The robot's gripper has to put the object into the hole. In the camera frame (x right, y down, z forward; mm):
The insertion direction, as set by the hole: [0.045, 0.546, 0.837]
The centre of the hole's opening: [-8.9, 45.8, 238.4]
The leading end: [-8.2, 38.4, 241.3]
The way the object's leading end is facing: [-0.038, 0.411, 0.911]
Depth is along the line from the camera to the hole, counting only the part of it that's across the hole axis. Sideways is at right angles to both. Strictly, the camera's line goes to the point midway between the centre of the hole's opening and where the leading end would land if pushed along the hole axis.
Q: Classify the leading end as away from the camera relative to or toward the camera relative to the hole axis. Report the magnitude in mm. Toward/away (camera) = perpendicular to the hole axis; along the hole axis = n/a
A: 7.5 mm away
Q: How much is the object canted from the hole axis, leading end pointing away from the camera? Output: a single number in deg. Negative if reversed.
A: +10
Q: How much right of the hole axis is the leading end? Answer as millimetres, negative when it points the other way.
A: +2.2
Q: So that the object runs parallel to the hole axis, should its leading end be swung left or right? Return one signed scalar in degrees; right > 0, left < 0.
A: +3
